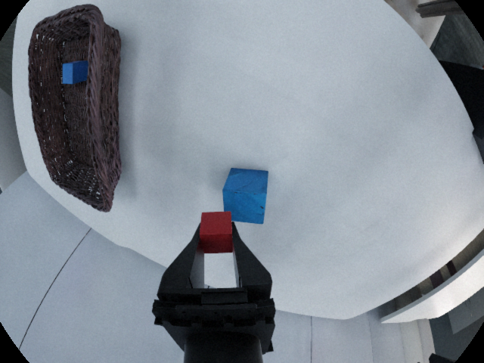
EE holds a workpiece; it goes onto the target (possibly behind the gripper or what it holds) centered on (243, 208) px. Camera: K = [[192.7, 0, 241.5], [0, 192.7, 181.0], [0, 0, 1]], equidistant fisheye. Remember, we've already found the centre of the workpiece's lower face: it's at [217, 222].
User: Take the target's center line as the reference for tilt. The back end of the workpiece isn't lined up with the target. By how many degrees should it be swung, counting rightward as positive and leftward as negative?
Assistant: -13°

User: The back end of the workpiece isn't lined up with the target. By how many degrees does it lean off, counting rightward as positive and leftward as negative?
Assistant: +13°

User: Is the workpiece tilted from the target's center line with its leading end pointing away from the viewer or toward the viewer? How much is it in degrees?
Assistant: 4° away

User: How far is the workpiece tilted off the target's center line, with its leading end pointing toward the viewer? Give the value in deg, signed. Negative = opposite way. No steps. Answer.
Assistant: -4

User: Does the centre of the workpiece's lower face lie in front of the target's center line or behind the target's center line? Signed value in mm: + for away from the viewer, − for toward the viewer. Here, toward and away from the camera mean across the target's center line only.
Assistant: -5.0

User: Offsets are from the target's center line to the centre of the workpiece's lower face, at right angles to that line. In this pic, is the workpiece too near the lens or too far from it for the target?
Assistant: Too near

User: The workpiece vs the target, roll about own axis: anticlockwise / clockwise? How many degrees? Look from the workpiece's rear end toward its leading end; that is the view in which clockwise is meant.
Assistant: 0°

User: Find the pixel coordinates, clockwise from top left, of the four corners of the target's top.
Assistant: [221, 189], [267, 193], [263, 224], [224, 220]

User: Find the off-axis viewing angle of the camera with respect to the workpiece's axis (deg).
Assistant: 46

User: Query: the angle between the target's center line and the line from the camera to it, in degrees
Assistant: 43

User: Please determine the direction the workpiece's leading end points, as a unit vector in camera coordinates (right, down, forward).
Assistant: [-0.09, -0.56, 0.82]

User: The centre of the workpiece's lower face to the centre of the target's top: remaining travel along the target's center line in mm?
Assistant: 35.7 mm

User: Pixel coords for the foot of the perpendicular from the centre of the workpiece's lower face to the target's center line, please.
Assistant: [238, 231]

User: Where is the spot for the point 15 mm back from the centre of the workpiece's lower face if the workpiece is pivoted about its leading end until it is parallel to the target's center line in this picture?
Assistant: [213, 233]

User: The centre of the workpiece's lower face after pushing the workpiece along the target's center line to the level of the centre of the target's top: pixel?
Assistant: [224, 199]
